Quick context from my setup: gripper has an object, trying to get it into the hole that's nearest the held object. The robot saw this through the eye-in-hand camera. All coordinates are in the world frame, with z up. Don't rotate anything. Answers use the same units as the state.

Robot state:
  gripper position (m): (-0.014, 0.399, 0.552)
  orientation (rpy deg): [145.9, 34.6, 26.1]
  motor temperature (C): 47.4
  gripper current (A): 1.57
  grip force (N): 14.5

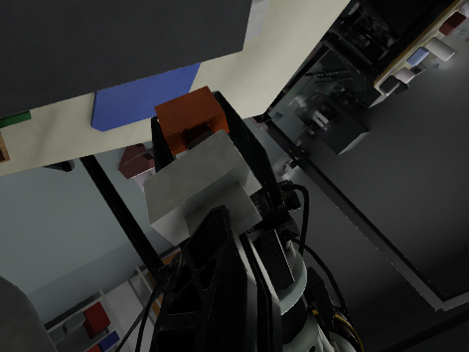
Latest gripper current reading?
1.57 A
